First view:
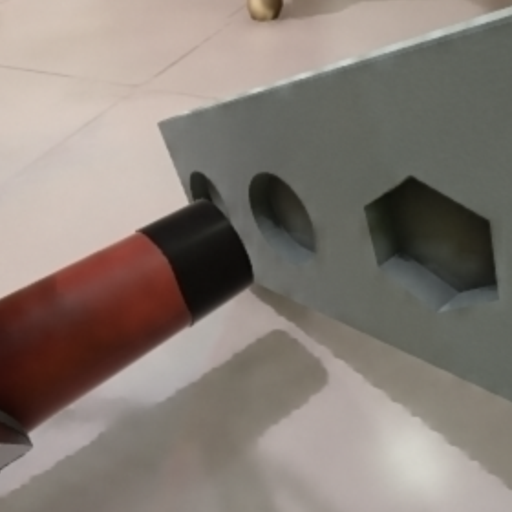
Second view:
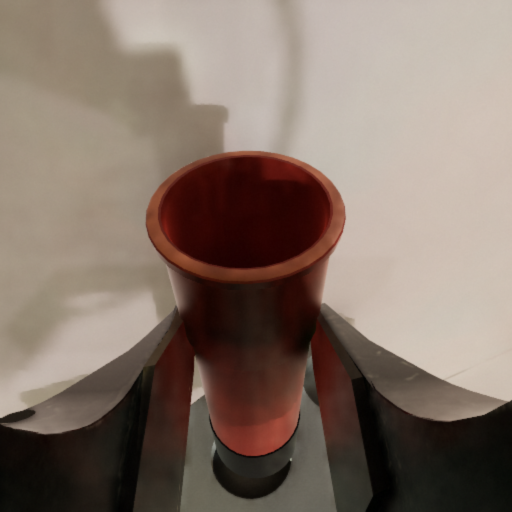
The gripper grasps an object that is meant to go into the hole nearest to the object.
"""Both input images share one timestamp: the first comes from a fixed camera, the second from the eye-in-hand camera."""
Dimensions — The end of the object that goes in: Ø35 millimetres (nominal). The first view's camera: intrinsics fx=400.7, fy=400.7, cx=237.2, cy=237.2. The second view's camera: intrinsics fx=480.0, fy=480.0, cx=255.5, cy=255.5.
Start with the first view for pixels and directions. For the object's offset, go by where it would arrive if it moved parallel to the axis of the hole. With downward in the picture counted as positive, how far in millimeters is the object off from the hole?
-2.2 mm
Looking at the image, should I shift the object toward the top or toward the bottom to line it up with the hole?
Shift it toward the bottom of the image.
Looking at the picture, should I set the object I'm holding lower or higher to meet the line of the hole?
lower
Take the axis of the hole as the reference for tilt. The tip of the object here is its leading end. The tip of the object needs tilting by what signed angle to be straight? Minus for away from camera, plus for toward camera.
-2.0°
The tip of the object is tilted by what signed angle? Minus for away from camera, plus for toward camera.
+2.0°
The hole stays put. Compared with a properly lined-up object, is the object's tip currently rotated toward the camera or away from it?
The tip is rotated 2.0° toward the camera.
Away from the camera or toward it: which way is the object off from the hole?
away
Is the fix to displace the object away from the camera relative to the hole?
No
